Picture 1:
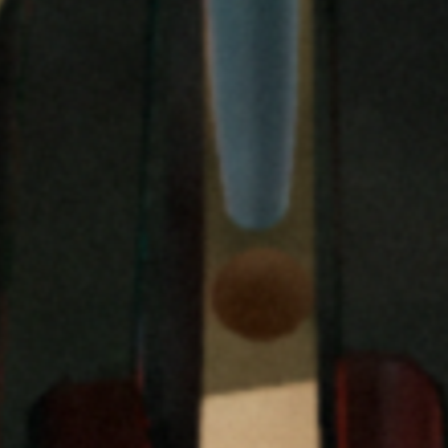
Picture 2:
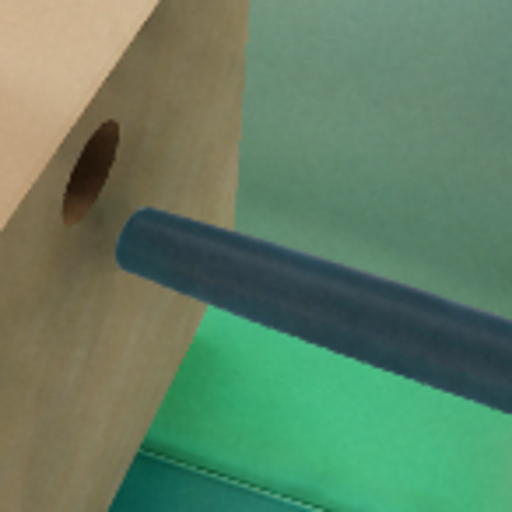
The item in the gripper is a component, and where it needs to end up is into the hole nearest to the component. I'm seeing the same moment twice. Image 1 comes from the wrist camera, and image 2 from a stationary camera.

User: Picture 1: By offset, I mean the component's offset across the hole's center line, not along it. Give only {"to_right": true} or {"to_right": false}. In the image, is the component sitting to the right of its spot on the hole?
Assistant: {"to_right": false}

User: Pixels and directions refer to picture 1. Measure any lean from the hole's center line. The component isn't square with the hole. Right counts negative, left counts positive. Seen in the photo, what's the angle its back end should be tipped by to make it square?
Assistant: -1.5°

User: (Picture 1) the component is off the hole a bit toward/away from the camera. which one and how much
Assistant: away, 6.4 mm
